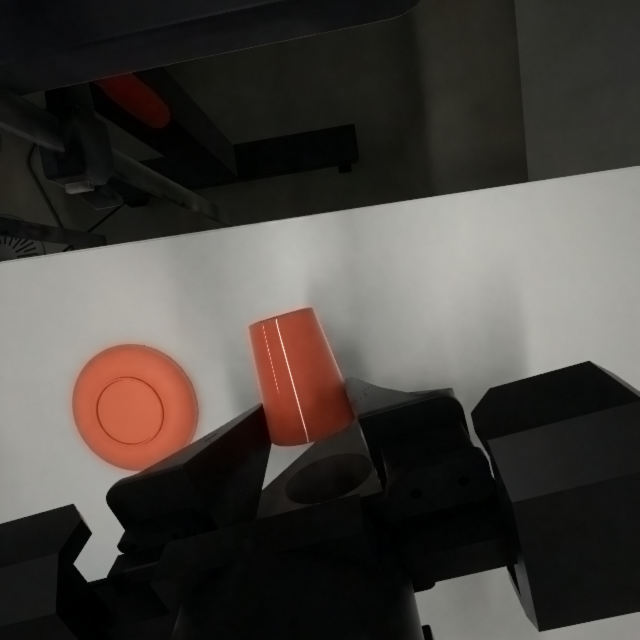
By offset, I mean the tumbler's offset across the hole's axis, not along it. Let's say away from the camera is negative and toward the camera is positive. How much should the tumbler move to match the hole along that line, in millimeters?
+2.4 mm
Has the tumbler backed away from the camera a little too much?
Yes
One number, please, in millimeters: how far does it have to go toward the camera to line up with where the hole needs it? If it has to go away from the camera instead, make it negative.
+2.4 mm
